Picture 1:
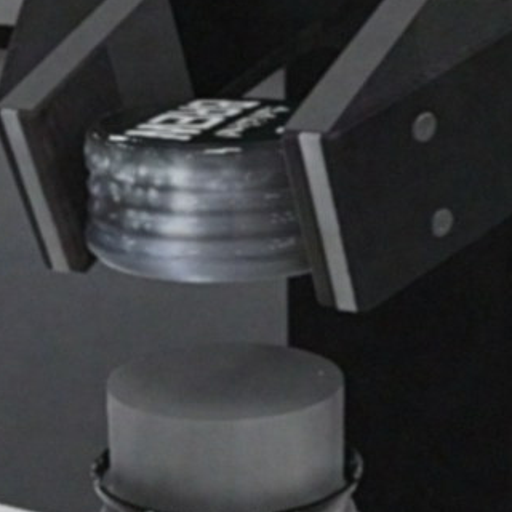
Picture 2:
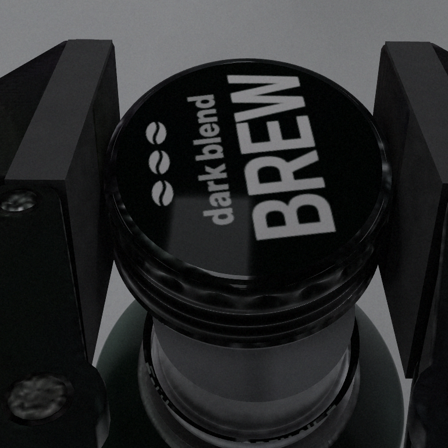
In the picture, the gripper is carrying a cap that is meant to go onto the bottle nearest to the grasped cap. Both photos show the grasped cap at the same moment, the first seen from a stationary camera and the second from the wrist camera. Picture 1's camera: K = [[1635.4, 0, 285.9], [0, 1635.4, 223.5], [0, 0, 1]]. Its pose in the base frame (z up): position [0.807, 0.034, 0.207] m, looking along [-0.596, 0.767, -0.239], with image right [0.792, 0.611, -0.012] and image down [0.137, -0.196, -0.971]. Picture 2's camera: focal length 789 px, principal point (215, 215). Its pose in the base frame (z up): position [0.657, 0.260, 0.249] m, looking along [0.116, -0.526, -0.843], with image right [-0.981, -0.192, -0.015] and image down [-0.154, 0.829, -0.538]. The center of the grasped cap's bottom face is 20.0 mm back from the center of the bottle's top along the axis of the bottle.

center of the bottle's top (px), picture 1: (225, 378)
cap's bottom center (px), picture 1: (226, 246)
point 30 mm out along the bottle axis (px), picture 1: (220, 172)
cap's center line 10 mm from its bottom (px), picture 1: (224, 175)
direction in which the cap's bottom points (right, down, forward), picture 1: [0.02, 0.97, 0.25]
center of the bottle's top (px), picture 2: (253, 303)
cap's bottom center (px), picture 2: (245, 232)
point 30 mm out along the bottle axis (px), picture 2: (258, 204)
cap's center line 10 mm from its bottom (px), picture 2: (246, 193)
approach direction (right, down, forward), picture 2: [0.02, 0.54, 0.84]
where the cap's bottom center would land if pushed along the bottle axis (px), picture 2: (243, 294)
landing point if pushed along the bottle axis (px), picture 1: (229, 384)
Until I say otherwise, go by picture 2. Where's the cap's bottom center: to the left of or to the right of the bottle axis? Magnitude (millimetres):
1.7 mm left
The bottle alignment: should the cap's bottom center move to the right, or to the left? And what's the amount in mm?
1.7 mm right
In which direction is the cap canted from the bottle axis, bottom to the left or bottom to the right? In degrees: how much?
0°
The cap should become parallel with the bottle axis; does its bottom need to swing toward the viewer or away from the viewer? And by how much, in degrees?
1° away
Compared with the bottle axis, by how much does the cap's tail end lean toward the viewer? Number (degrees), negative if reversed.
-1
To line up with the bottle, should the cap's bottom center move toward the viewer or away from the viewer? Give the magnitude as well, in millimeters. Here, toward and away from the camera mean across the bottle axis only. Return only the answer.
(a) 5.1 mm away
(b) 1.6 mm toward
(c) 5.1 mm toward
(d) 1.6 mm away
b
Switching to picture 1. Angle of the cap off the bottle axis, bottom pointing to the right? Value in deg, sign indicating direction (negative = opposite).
0
